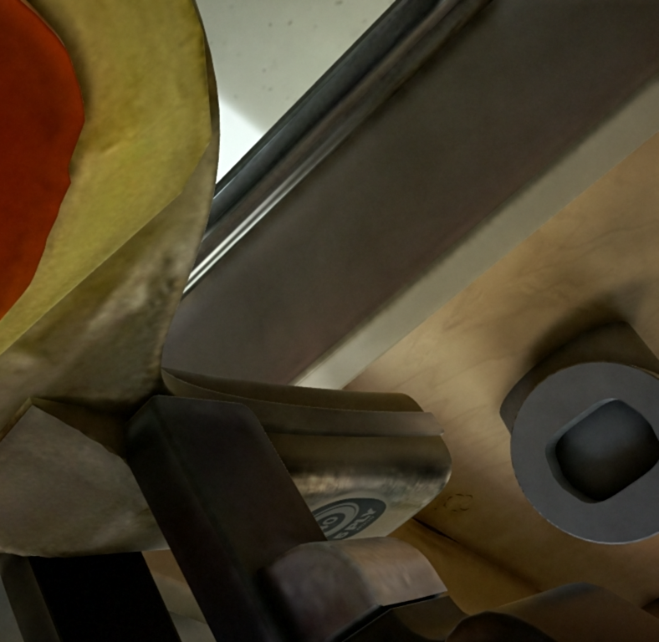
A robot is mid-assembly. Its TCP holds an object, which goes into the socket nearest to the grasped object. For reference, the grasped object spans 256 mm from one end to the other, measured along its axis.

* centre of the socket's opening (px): [600, 451]
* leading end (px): [381, 469]
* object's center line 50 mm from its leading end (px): [235, 459]
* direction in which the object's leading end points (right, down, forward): [0.64, 0.17, 0.75]
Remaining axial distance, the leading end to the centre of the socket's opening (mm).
Hard to tell from nearly end-on: roughly 131 to 164 mm. A look from the side would settle it.
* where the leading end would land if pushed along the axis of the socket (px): [566, 451]
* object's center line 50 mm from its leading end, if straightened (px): [250, 482]
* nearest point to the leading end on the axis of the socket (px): [432, 470]
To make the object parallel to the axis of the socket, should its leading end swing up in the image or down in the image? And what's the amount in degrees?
up, 4°
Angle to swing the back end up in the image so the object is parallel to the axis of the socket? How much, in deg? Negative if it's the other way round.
-4
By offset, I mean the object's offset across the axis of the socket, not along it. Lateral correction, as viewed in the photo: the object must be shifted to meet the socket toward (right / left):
Right
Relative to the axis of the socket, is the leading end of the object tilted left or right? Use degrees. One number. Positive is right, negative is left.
+4
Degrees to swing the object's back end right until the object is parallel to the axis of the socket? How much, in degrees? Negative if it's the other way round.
+4
